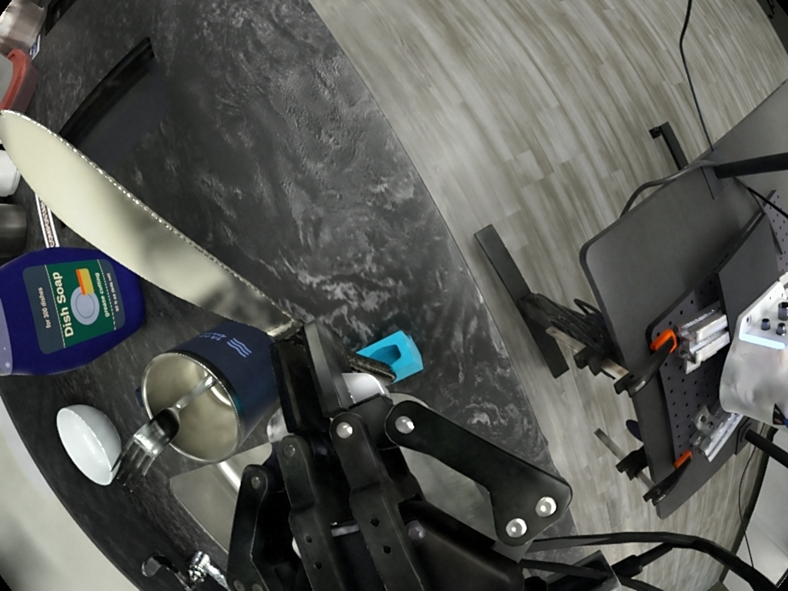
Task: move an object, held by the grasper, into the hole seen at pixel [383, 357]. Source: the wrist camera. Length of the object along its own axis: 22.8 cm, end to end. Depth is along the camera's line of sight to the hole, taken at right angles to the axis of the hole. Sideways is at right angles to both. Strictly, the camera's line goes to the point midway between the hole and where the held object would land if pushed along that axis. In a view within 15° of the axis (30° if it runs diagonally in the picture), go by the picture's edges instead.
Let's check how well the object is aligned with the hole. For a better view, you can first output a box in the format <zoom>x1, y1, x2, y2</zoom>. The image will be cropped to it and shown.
<zoom>310, 320, 460, 470</zoom>
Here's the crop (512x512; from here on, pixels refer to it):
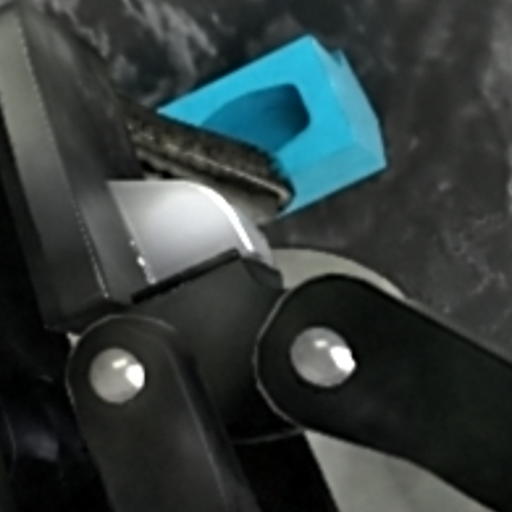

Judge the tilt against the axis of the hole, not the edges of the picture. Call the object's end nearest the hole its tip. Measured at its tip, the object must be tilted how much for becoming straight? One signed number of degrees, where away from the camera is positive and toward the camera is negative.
+3°

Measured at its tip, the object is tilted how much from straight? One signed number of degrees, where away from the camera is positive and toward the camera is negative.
-3°

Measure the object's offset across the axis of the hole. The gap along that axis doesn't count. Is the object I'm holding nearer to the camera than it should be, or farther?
It's nearer than it should be.

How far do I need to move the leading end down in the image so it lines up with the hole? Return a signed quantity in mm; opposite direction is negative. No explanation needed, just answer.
-12

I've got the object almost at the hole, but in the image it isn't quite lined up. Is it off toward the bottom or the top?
bottom

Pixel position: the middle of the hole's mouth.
(249, 128)

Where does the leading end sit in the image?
(264, 206)

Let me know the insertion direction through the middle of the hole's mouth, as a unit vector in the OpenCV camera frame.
[0.29, 0.38, 0.88]

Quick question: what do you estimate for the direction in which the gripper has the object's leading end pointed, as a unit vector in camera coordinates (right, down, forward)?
[0.33, 0.40, 0.86]

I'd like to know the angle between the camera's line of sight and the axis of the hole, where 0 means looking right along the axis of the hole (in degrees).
22

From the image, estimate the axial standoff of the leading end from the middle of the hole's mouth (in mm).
12

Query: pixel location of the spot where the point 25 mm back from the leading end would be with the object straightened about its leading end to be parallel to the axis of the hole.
(220, 186)

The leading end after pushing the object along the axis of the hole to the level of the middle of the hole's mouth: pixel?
(282, 215)
